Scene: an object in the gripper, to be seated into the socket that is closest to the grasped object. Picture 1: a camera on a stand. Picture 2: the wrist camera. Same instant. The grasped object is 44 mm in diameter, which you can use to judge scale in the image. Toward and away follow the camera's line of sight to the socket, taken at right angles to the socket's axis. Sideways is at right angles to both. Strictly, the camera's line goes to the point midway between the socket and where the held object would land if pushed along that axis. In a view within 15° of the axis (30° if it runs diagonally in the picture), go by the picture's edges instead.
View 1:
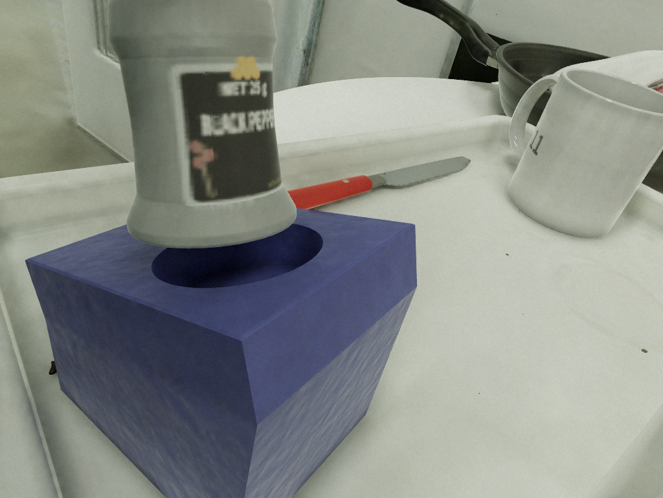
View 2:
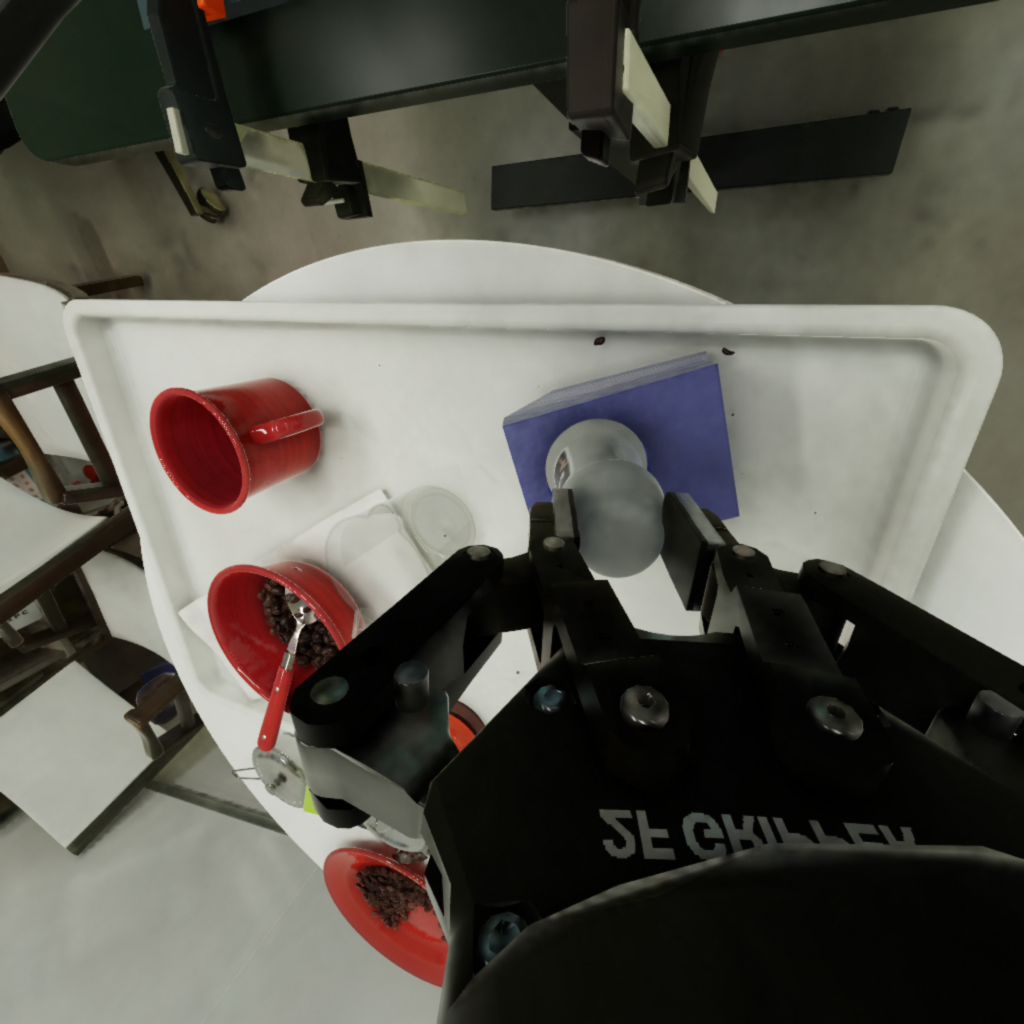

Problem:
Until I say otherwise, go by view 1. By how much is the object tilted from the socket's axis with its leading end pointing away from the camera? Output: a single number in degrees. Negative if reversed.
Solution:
-1
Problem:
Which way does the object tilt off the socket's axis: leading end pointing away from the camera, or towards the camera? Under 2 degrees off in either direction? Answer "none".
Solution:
none
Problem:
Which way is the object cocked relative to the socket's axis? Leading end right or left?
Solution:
left
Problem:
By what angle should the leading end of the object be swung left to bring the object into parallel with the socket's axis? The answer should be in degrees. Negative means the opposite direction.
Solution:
-4
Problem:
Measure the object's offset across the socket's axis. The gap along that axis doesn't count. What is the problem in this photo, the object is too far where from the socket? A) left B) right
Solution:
A
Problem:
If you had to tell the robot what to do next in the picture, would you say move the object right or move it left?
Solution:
I'd say move it right.
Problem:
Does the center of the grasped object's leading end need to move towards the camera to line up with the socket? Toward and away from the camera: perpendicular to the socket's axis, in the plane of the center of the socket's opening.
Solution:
no
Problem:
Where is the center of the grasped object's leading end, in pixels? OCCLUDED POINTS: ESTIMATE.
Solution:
(215, 222)
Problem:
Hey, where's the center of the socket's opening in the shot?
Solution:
(239, 249)
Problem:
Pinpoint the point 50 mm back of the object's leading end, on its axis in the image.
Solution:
(194, 18)
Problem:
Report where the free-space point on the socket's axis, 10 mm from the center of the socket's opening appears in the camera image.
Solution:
(233, 217)
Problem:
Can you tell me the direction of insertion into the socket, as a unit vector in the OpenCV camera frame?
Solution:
[0.09, 0.93, 0.37]
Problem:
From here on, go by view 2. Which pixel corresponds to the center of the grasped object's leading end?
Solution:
(595, 467)
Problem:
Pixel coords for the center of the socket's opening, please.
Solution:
(597, 474)
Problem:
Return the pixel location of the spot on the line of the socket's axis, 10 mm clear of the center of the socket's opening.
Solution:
(601, 481)
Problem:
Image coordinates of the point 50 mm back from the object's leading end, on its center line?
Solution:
(611, 516)
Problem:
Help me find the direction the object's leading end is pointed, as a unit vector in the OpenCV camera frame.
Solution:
[0.04, -0.43, 0.90]
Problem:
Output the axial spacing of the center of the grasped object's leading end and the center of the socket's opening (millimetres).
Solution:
11 mm
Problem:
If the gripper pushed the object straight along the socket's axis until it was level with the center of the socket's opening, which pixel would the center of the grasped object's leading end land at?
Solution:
(592, 460)
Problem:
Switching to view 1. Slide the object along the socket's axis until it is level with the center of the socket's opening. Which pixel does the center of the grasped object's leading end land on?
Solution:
(222, 259)
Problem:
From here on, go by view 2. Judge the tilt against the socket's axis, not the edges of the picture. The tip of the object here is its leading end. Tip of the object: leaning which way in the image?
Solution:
Right
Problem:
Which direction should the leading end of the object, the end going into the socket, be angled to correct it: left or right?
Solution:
left
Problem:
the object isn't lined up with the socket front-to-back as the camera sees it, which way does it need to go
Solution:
back, away from the camera
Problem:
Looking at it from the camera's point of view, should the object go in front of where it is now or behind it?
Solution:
behind
